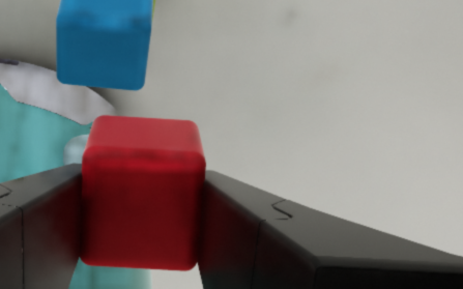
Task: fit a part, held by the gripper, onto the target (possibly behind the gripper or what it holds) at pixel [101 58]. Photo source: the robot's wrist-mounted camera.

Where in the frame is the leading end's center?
[143, 166]
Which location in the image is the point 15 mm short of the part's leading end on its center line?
[142, 192]
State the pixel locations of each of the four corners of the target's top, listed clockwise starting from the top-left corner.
[56, 19], [150, 29], [141, 94], [56, 85]
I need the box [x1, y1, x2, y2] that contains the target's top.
[56, 19, 150, 94]
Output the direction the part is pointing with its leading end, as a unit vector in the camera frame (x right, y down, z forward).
[0.01, -0.24, 0.97]
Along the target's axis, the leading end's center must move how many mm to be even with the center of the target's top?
37.1 mm
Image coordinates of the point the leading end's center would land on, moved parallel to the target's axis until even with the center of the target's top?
[148, 66]
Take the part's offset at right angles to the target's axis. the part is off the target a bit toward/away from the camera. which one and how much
away, 1.1 mm
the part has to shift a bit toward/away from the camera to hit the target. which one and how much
toward, 1.1 mm
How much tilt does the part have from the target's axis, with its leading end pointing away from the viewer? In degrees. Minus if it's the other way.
+29
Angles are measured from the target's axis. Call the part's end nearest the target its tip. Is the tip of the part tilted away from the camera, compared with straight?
Yes
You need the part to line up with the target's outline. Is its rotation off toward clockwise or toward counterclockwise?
It's off toward counterclockwise.
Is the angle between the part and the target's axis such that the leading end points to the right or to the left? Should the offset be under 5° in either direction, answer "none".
none
